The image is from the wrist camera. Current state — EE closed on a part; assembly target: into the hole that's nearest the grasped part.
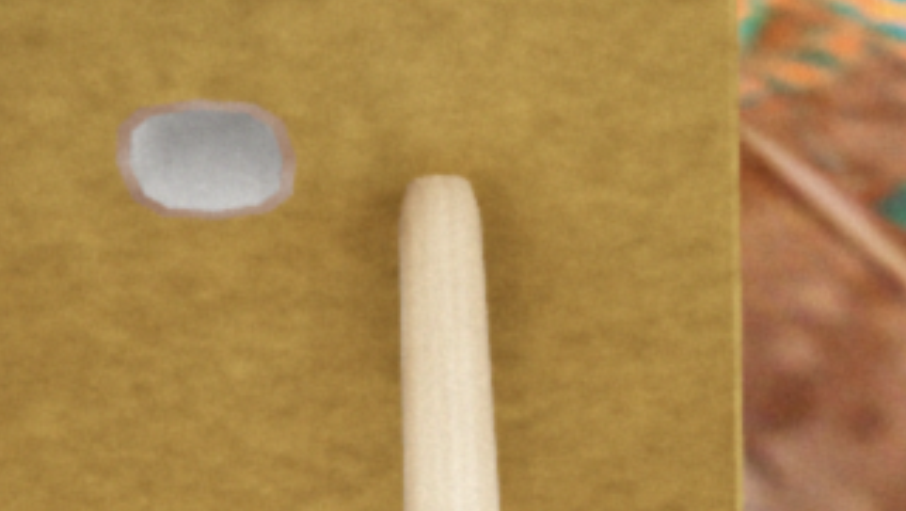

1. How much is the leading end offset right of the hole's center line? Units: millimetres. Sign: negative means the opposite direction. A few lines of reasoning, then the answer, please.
Leading end at (438, 196), hole at (206, 161)
Gap along the axis ≈ 1.0 mm
Pushed straight in, it lands at (437, 185)
Its miss has a component of 230.9 px right
Scale that way ≈ 15.54 px/mm
Offset = 230.9 / 15.54 = 14.9 mm
Answer: 14.9
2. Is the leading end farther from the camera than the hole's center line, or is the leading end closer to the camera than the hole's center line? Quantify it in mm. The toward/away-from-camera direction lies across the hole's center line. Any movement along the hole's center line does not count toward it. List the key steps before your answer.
Leading end at (438, 196), hole at (206, 161)
Gap along the axis ≈ 1.0 mm
Pushed straight in, it lands at (437, 185)
Its miss has a component of 24.8 px farther from the camera
Scale that way ≈ 11.26 px/mm
Offset = 24.8 / 11.26 = 2.2 mm
Answer: 2.2 mm farther
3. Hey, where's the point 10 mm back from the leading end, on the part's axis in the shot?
(443, 310)
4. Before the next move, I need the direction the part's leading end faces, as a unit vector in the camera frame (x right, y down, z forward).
[-0.02, -0.75, 0.66]
